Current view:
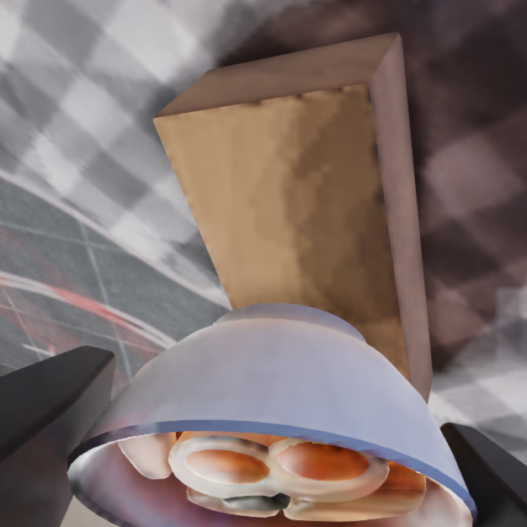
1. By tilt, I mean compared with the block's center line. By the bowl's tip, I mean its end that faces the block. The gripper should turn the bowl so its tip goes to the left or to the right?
So the tip goes to the right.

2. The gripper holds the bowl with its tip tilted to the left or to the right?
The tip is tilted to the left.
